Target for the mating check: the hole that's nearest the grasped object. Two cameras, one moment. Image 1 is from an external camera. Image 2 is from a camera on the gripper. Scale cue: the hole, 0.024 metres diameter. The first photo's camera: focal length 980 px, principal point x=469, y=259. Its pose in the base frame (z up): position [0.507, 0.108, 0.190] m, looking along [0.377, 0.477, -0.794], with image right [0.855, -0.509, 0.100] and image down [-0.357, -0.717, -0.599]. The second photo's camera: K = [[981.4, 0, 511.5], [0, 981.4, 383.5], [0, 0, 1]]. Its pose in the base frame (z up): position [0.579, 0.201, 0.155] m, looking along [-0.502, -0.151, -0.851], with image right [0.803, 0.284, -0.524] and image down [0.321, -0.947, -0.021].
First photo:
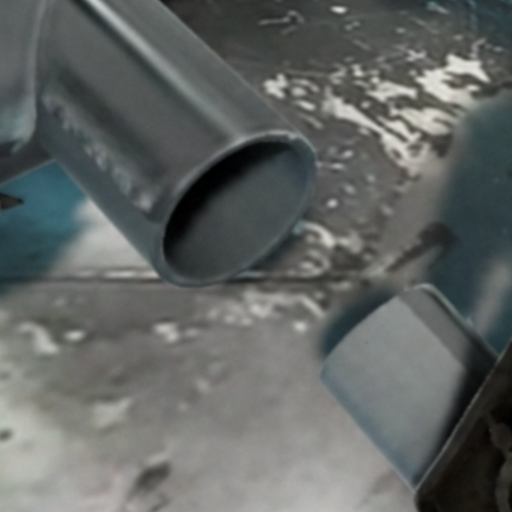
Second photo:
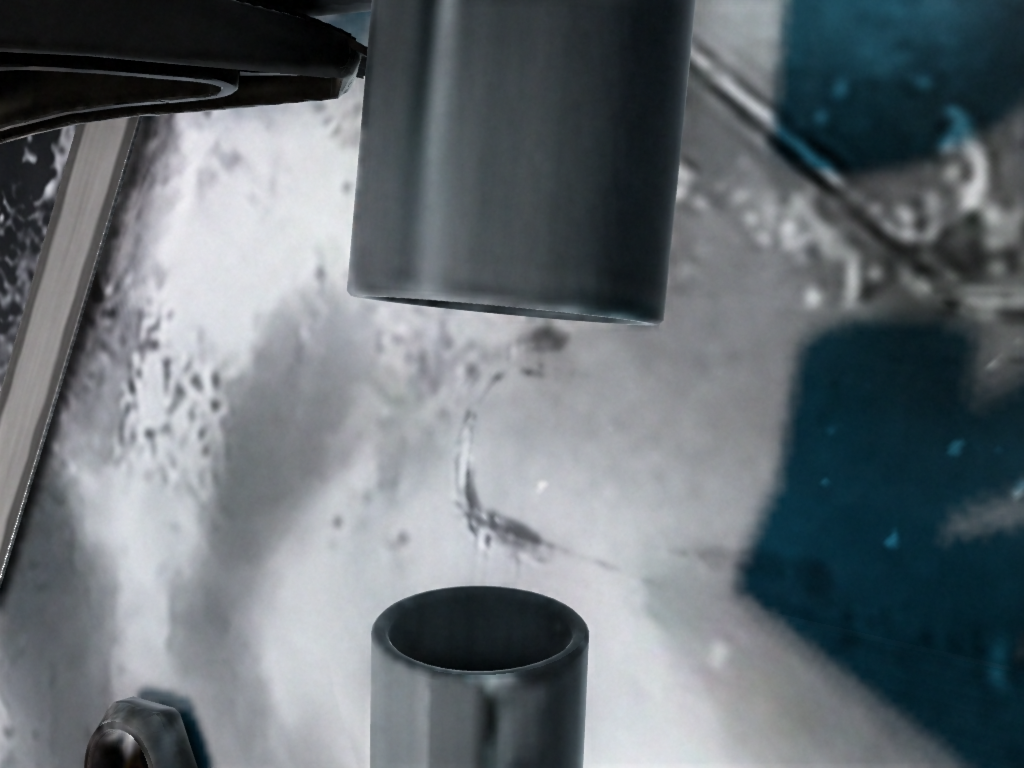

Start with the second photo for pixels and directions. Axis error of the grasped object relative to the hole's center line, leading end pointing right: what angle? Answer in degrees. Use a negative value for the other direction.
-3.8
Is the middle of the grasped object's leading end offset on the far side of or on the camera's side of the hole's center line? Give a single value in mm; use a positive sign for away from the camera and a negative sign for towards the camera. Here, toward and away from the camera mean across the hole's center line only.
-2
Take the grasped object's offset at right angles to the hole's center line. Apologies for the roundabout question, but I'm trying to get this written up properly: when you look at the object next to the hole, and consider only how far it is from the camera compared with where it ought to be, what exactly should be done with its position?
Move it farther from the camera
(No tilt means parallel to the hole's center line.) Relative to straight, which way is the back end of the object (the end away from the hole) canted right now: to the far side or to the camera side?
Far side
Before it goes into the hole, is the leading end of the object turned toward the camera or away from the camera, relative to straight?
toward
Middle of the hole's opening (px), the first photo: x=240, y=213
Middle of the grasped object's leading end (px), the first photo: x=375, y=332
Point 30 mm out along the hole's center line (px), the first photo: x=379, y=356
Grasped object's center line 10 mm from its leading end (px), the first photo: x=426, y=388
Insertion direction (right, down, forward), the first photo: [-0.68, -0.63, 0.37]
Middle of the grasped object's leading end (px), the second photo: x=480, y=621
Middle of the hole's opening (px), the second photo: x=504, y=310
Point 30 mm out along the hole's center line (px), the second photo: x=472, y=643
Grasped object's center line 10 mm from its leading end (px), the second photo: x=477, y=728
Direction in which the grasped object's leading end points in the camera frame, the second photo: [0.03, -0.99, -0.15]
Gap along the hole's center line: 27 mm
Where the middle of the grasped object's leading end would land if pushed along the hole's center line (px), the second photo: x=511, y=310
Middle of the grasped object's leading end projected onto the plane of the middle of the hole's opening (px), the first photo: x=248, y=202
